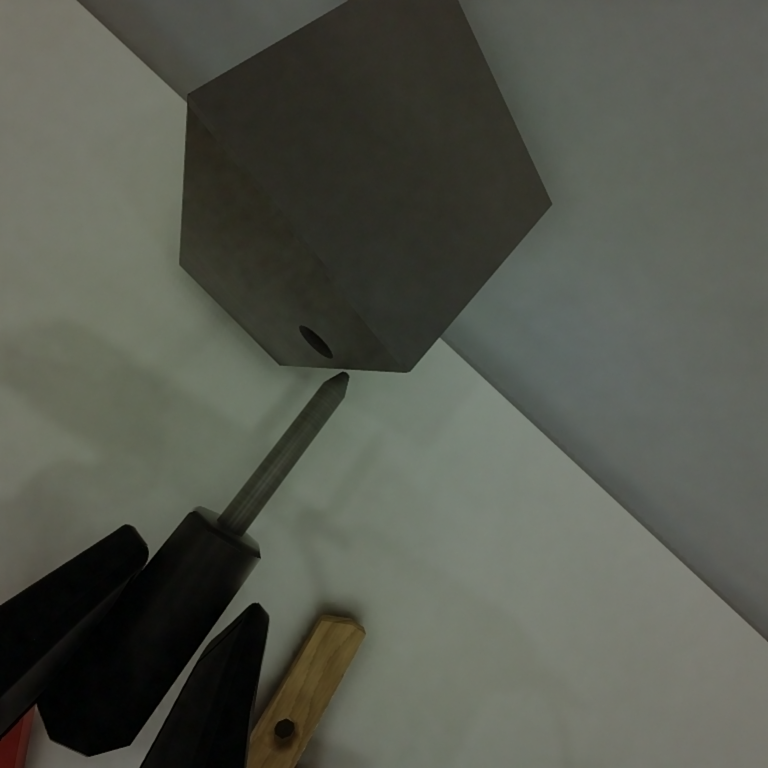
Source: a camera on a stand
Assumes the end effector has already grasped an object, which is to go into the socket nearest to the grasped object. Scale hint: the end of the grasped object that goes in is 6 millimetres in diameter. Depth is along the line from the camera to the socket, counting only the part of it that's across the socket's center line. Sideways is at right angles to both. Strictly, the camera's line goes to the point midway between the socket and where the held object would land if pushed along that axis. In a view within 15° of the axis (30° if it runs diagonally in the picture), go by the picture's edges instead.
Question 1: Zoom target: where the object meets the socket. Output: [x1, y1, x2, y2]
[200, 300, 410, 510]
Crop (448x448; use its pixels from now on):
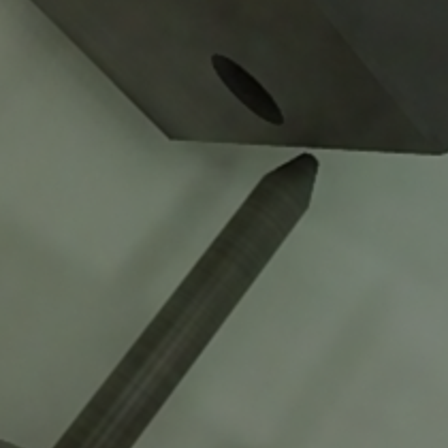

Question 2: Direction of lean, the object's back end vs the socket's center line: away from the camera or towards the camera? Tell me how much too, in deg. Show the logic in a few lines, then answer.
If it were straight, the object would be seen about 74° from end-on
It's seen about 72° from end-on
Its back end leans 74 - 72 = 2° towards the camera, so its leading end points away from the camera
So: Towards, 2°

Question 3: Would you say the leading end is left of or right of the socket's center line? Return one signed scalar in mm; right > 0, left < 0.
10.1

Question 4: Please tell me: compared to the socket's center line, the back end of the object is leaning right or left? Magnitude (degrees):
Right, 5°
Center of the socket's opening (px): (247, 90)
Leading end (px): (312, 156)
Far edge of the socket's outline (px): (240, 101)
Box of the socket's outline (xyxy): [211, 54, 283, 125]
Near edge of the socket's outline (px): (254, 78)
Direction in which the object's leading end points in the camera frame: [0.54, -0.77, 0.35]

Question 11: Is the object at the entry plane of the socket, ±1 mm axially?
Yes
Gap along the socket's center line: 0.4 mm
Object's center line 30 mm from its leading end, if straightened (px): (112, 373)
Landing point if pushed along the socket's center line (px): (315, 154)
